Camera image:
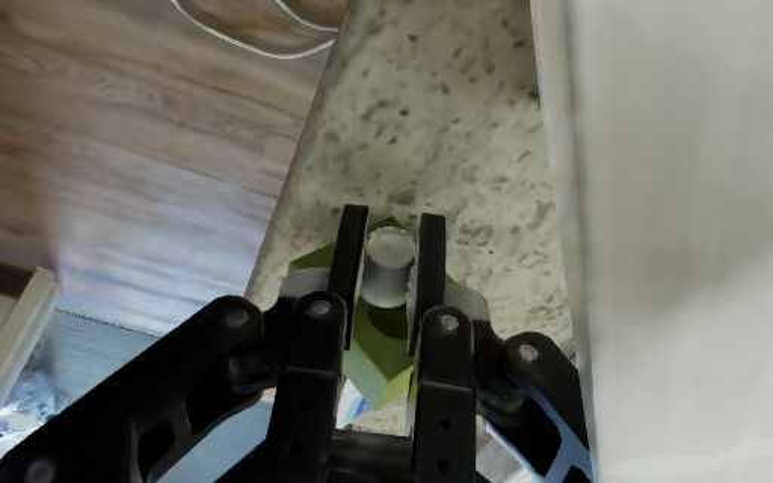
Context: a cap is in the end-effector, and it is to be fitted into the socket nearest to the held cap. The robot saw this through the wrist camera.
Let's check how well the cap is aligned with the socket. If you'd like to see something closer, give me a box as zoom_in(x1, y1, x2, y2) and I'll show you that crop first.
zoom_in(290, 200, 460, 370)
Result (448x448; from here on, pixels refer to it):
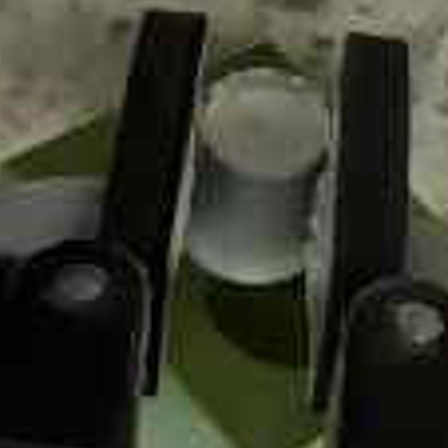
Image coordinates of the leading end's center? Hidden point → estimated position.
(252, 219)
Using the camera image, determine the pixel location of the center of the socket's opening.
(284, 294)
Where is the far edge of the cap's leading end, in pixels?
(276, 157)
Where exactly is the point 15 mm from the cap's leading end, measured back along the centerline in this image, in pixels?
(262, 140)
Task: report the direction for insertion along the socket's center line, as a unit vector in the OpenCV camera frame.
[-0.23, 0.65, 0.72]
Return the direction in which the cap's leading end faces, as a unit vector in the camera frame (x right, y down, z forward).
[-0.08, 0.61, 0.79]
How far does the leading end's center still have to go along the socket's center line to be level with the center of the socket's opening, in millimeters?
10 mm
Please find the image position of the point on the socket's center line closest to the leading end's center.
(305, 244)
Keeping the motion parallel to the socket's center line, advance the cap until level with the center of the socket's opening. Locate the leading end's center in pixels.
(233, 270)
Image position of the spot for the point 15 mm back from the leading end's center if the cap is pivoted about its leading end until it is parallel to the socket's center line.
(283, 134)
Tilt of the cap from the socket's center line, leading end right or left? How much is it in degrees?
right, 6.9 deg
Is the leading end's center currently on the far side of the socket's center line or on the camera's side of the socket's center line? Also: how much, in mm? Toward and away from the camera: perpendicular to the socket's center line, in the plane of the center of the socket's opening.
far side, 1 mm
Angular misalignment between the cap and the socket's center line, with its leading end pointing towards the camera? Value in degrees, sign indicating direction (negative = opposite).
-6.9
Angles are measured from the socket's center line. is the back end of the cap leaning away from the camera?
no
